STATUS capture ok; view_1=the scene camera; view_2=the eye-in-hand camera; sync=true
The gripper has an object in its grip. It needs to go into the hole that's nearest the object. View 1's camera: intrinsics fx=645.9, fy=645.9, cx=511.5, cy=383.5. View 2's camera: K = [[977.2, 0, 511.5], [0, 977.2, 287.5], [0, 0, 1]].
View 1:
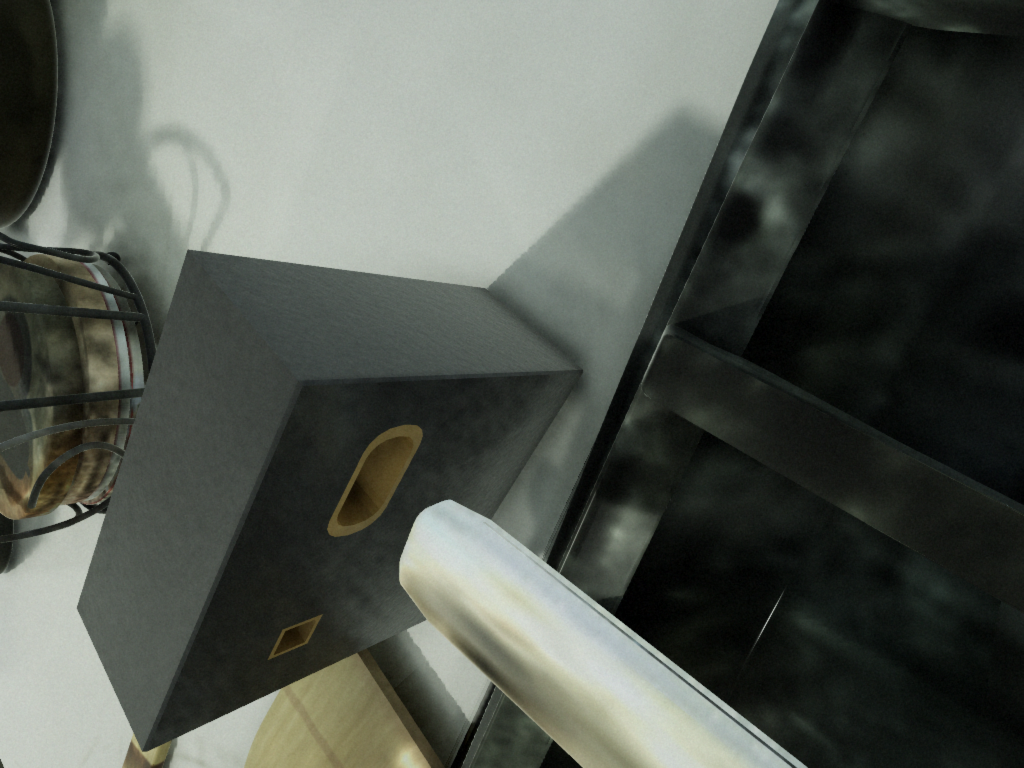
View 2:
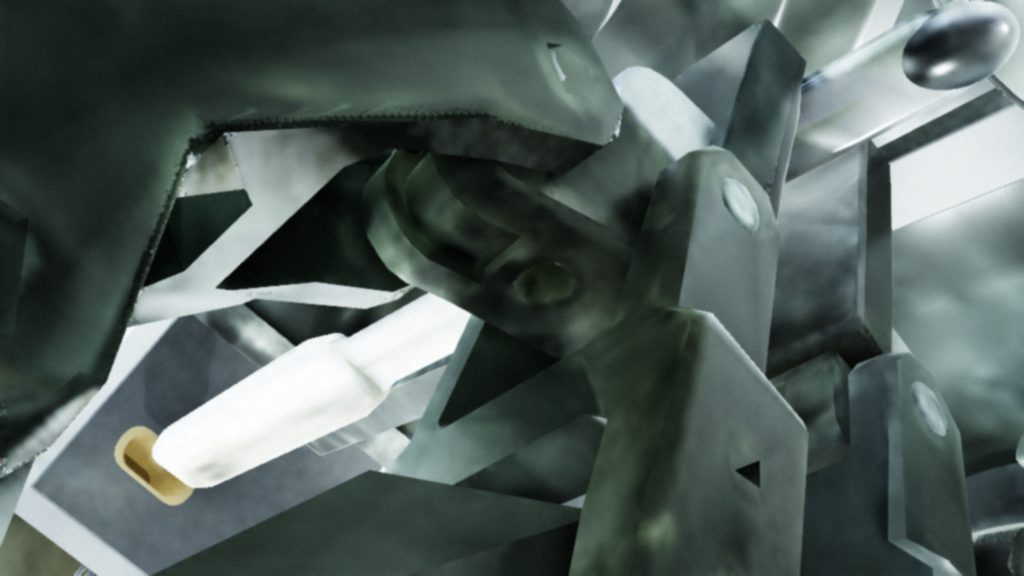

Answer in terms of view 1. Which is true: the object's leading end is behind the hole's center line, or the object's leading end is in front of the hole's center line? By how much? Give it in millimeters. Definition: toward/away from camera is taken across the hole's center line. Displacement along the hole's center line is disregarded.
0.0 mm
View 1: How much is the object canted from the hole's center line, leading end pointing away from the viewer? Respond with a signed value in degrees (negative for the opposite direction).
3
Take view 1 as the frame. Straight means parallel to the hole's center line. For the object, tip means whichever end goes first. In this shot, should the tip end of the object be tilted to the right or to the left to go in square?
It should be tilted to the right.
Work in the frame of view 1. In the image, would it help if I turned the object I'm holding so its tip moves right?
Yes
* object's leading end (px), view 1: (418, 535)
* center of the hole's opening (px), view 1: (375, 482)
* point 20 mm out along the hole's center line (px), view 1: (445, 566)
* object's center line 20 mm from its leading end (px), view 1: (509, 613)
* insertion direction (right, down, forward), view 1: [-0.66, -0.60, 0.46]
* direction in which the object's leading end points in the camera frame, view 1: [-0.75, -0.47, 0.46]
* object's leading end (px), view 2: (178, 463)
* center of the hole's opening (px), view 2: (157, 465)
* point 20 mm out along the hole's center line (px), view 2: (190, 461)
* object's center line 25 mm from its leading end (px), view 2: (215, 443)
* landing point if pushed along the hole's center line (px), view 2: (157, 466)
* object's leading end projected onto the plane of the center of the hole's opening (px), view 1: (374, 483)
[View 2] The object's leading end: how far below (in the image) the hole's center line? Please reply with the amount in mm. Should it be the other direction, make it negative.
0.2
